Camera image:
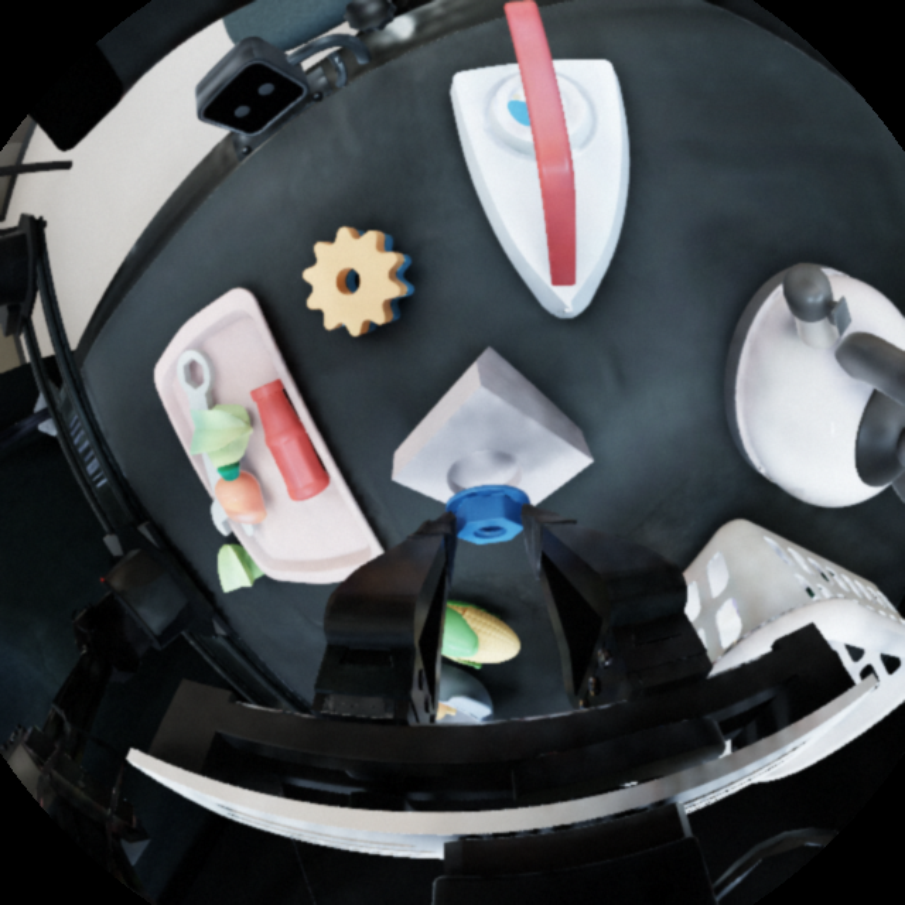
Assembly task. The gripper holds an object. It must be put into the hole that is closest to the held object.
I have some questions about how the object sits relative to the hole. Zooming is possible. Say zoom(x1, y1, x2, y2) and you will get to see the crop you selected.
zoom(380, 350, 590, 560)
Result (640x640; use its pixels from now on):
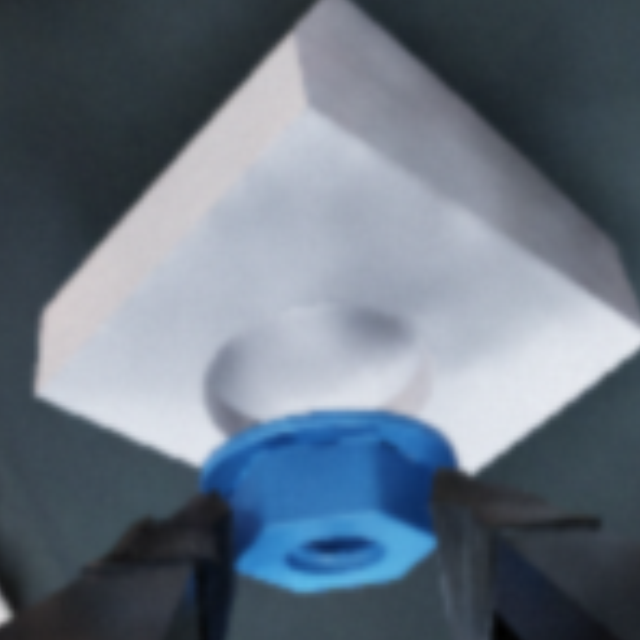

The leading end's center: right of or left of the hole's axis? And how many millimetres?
Left, 0.3 mm

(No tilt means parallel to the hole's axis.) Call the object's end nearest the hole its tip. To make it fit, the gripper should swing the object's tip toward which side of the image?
Left

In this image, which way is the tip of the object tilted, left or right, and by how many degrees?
Right, 2.3 degrees

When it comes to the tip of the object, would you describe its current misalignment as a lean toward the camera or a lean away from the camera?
Toward

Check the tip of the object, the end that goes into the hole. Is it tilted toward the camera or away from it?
Toward the camera

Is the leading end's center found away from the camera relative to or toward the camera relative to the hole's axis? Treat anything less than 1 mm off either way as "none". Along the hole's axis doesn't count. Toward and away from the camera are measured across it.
Toward
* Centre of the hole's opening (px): [319, 389]
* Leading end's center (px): [328, 469]
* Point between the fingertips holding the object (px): [326, 498]
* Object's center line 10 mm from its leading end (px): [334, 538]
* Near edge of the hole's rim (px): [308, 305]
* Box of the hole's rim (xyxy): [202, 304, 435, 462]
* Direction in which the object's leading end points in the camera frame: [-0.04, -0.83, 0.56]
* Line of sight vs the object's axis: 64.2°
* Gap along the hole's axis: 21.5 mm
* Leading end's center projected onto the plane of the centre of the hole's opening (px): [312, 353]
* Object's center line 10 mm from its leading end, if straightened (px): [336, 531]
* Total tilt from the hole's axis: 11.8°
